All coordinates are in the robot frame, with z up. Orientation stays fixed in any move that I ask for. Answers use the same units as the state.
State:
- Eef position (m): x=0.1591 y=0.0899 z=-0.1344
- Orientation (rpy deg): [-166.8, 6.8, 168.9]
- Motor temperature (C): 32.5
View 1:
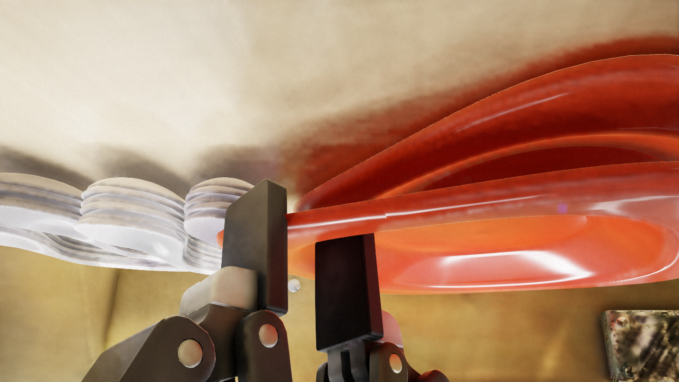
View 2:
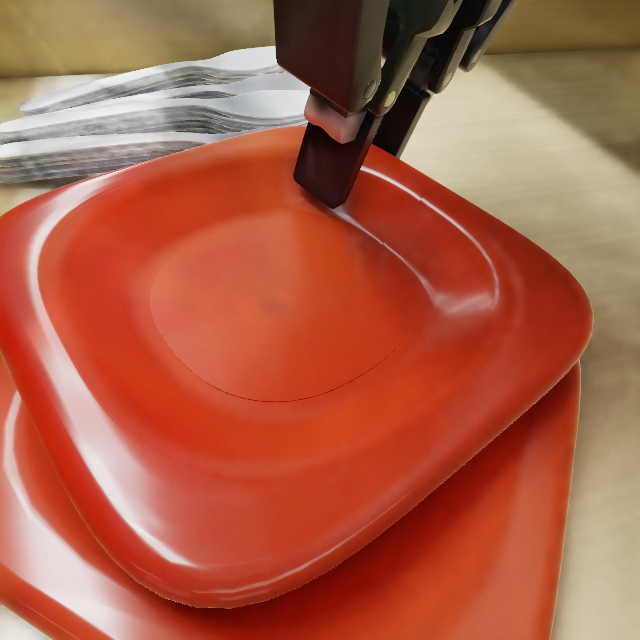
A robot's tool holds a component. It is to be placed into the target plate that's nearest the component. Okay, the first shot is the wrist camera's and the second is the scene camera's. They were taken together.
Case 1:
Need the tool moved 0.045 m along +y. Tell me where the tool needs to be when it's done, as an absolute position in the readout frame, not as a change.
x=0.1591 y=0.1349 z=-0.1344
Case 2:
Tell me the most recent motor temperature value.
32.5 C
